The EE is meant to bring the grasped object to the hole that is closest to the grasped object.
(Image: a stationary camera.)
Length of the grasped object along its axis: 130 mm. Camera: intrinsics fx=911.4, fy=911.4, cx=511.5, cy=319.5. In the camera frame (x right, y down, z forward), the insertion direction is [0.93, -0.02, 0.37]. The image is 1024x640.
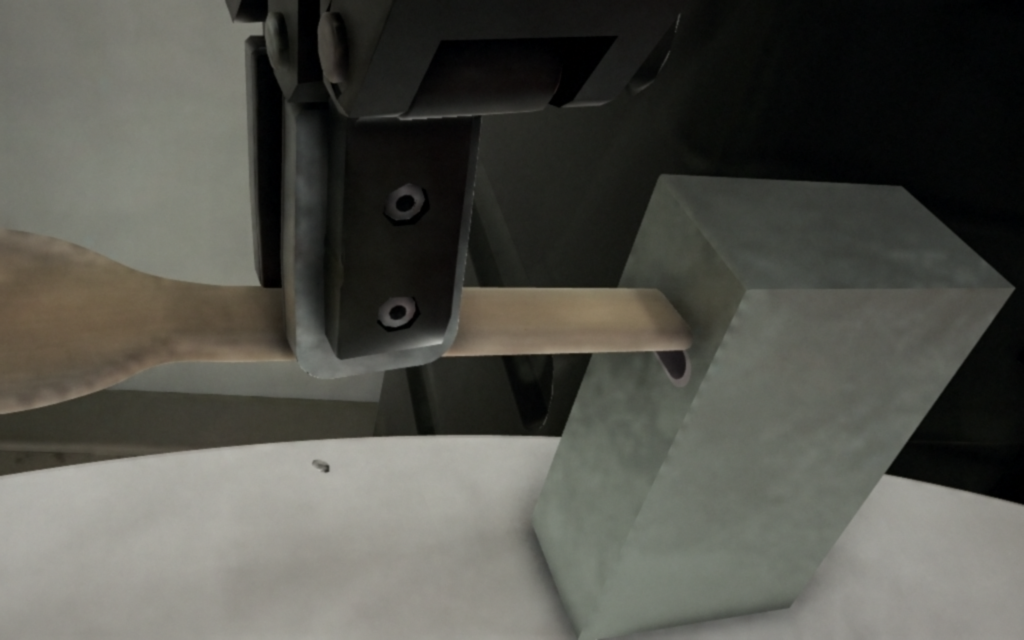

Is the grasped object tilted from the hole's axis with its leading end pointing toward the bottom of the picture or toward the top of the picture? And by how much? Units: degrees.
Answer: Down, 0.6°
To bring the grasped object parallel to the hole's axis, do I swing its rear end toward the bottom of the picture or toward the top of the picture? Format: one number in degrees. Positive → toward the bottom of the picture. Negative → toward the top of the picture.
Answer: +0.6
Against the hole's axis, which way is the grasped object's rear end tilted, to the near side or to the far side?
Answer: Near side
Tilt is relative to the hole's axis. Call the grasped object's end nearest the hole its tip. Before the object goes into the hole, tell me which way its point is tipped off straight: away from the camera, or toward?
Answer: Away
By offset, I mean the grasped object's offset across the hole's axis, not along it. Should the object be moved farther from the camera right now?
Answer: Yes
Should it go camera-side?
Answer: No.
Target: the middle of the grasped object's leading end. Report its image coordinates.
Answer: (673, 318)
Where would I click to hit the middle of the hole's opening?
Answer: (665, 345)
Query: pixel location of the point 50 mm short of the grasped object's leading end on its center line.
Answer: (403, 319)
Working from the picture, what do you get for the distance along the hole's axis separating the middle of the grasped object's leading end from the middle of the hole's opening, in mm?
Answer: 1.1 mm
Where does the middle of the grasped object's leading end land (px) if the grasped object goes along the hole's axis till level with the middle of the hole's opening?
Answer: (679, 318)
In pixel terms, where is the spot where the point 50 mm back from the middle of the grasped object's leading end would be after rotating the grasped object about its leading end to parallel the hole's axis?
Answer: (387, 324)
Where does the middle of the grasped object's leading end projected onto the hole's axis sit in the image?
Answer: (660, 346)
